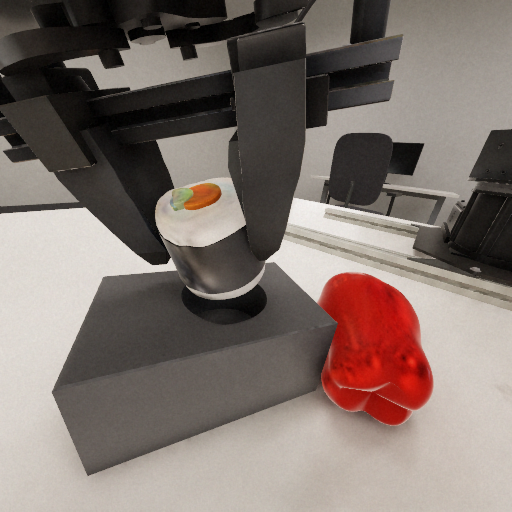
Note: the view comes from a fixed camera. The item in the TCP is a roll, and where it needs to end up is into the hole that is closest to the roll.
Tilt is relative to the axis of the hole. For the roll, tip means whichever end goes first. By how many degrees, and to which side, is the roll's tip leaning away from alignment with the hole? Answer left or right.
16 degrees, right

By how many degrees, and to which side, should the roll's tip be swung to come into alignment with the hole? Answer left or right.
16 degrees, left

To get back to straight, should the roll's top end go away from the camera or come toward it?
Away

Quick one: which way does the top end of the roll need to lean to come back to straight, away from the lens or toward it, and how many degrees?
Away from the lens, 16°
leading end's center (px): x=225, y=270
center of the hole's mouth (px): x=224, y=294
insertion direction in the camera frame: [-0.10, 0.91, 0.40]
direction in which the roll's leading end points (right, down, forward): [0.15, 0.75, 0.65]
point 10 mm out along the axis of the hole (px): x=225, y=274
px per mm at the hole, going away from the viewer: 1.3
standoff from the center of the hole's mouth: 0.0123 m
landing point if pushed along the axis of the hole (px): x=223, y=294
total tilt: 23 deg
